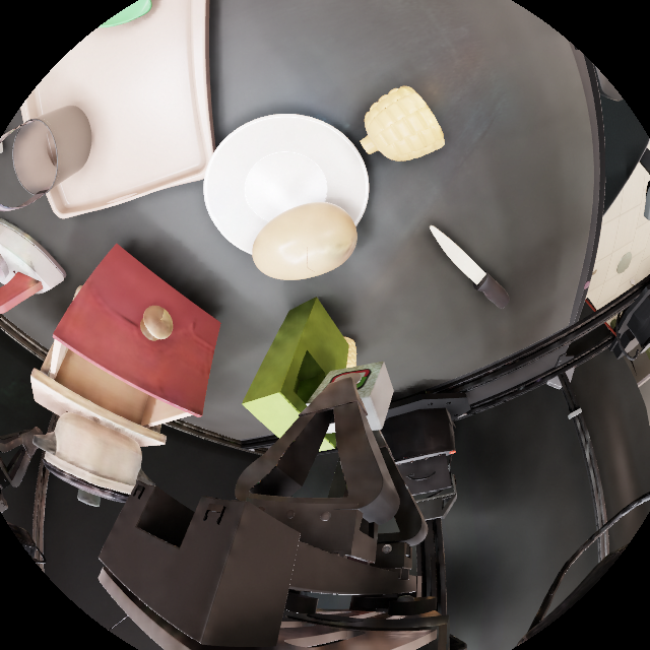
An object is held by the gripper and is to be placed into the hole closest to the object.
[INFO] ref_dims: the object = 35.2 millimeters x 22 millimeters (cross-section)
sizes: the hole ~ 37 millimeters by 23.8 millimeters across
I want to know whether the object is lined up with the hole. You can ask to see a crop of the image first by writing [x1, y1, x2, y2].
[240, 290, 410, 460]
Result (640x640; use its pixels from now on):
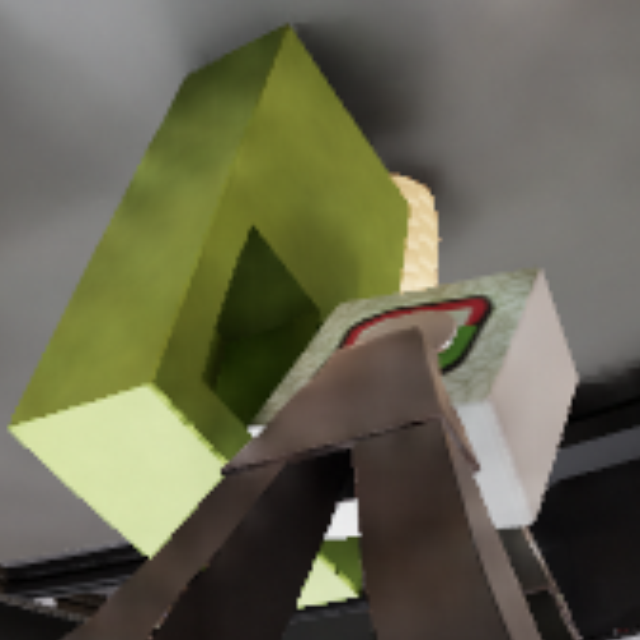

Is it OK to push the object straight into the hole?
No. Swing the object's back end 9° toward the top of the picture and 3° away from the viewer, pivoting on its leading end. Twist it 15° anticlockwise, as seen from its back end. Move the object 14 mm toward the top of the picture and 4 mm away from the viewer. Then slide it straight in.

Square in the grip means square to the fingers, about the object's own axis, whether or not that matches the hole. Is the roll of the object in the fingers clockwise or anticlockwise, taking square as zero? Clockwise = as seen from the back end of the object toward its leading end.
Clockwise

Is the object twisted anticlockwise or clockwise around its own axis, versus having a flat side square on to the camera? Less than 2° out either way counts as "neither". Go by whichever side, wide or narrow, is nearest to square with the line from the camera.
Anticlockwise
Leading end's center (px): [320, 415]
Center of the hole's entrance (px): [268, 341]
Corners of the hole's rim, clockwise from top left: [250, 220], [322, 313], [287, 472], [198, 376]
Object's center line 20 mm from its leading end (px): [436, 402]
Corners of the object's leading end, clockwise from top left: [337, 303], [380, 404], [300, 540], [244, 429]
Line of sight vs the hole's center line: 59°
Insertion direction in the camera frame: [-0.84, 0.38, 0.39]
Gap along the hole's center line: 7 mm
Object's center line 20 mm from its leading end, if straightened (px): [434, 381]
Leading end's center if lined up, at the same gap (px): [305, 328]
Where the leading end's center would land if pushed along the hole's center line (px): [281, 427]
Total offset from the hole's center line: 15 mm
